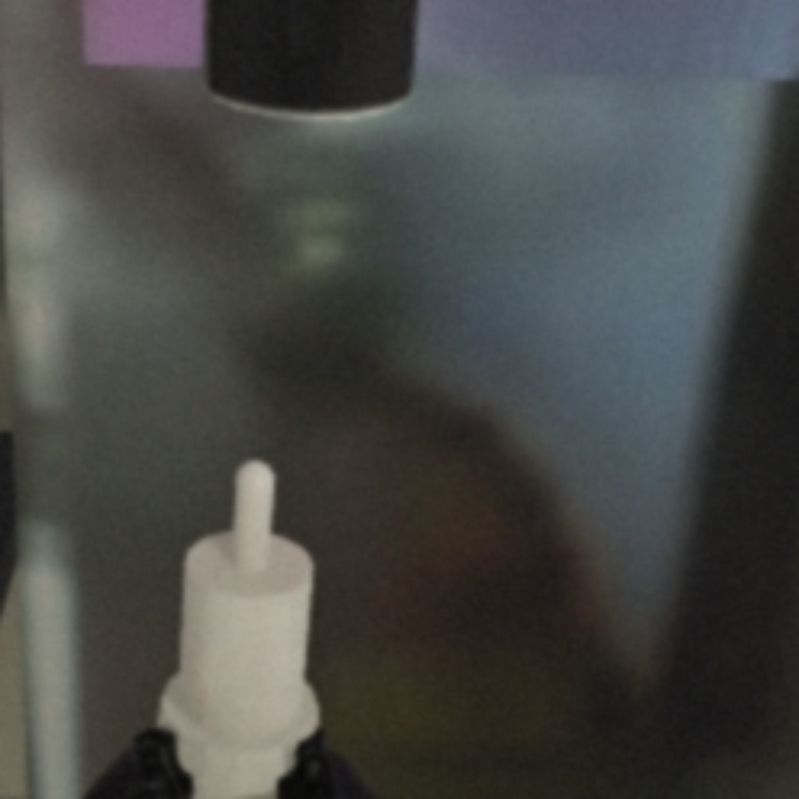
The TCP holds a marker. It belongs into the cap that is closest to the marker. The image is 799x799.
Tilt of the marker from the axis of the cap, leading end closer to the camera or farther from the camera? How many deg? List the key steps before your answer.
Leading end at (256,462)
20 mm back along its center line: (236,750)
If it were straight, that would be at (247,744)
The difference has a component of 7.4 px closer to the camera
At about 10.7 px/mm, that's 7.4 / 10.7 = 0.7 mm
Its tail end leans asin(0.7 / 20) = 2° that way, so its leading end points farther from the camera
Final answer: Farther, 2 degrees

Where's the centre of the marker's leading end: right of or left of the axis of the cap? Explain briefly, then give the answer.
Leading end at (256,462), cap at (307,91)
Gap along the axis ≈ 21.9 mm
Pushed straight in, it lands at (268,81)
Its miss has a component of 39.8 px left
Scale that way ≈ 20.12 px/mm
Offset = 39.8 / 20.12 = 2.0 mm
Final answer: Left

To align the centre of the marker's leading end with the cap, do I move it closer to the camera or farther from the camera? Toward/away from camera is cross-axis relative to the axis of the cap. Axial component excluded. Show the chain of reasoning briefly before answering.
Leading end at (256,462), cap at (307,91)
Gap along the axis ≈ 21.9 mm
Pushed straight in, it lands at (268,81)
Its miss has a component of 9.4 px farther from the camera
Scale that way ≈ 5.22 px/mm
Offset = 9.4 / 5.22 = 1.8 mm
Final answer: Closer

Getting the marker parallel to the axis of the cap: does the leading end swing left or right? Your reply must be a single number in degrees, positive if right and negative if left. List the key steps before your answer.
Leading end at (256,462)
20 mm back along its center line: (236,750)
If it were straight, that would be at (247,744)
The difference has a component of 10.1 px left
At about 16.13 px/mm, that's 10.1 / 16.13 = 0.6 mm
Its tail end leans asin(0.6 / 20) = 2° that way, so its leading end points right
Final answer: -2

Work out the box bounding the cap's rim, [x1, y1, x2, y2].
[219, 69, 396, 116]

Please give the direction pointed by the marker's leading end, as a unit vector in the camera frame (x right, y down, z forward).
[0.06, -0.92, -0.39]

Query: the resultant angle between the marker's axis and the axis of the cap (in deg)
3 degrees
